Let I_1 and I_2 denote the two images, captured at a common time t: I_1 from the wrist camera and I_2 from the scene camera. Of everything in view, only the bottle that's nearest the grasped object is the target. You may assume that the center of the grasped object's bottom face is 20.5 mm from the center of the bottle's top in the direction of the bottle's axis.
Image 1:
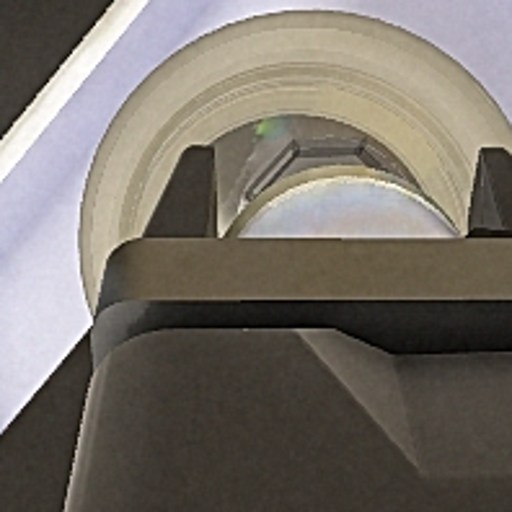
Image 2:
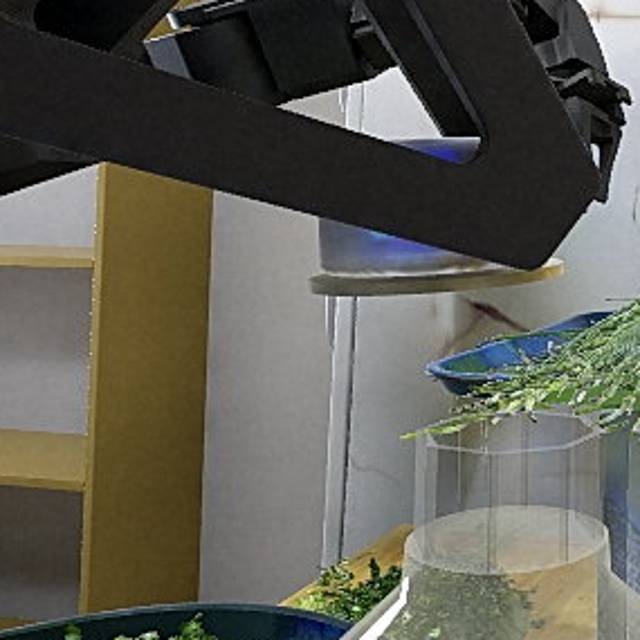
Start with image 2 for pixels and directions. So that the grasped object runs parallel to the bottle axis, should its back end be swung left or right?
Right
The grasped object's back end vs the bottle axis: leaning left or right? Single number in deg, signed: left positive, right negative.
4
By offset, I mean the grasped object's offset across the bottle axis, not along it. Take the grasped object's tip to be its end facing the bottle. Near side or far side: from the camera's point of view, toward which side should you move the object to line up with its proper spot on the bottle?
Far side
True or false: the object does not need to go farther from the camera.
False
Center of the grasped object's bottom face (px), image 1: (343, 300)
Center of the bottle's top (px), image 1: (333, 225)
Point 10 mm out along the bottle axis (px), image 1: (336, 222)
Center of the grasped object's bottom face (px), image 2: (440, 280)
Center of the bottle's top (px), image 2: (510, 430)
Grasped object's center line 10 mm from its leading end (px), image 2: (437, 205)
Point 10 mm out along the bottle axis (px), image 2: (512, 356)
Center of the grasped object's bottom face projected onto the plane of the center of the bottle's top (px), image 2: (436, 435)
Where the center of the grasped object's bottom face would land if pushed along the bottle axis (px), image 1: (335, 298)
